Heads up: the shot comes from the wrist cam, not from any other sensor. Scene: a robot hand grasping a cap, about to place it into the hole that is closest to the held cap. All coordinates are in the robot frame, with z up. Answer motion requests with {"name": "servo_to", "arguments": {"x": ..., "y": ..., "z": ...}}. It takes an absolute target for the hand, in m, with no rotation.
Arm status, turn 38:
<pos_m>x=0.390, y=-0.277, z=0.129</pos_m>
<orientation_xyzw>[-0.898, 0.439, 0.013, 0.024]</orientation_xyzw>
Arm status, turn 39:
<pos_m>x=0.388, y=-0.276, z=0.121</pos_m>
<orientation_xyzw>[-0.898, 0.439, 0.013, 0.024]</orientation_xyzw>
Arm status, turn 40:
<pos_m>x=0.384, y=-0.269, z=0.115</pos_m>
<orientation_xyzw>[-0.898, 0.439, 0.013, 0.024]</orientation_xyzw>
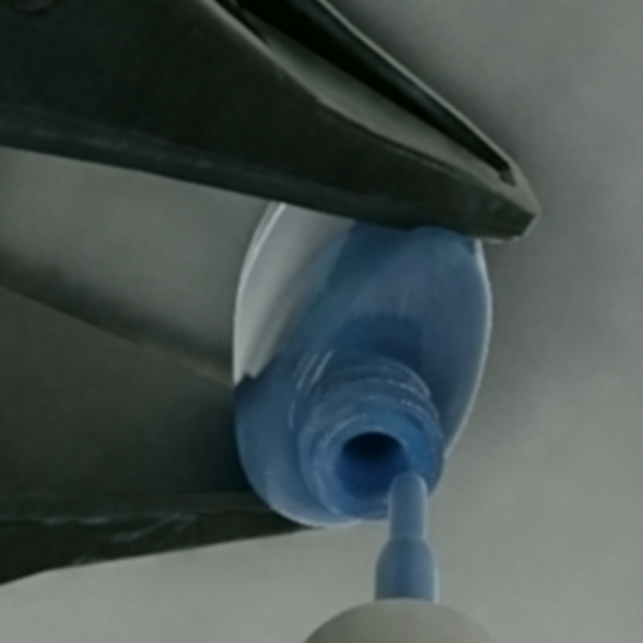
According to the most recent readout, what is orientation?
[-0.898, 0.439, 0.013, 0.024]
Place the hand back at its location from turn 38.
{"name": "servo_to", "arguments": {"x": 0.390, "y": -0.277, "z": 0.129}}
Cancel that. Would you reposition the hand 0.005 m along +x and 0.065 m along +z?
{"name": "servo_to", "arguments": {"x": 0.389, "y": -0.269, "z": 0.180}}
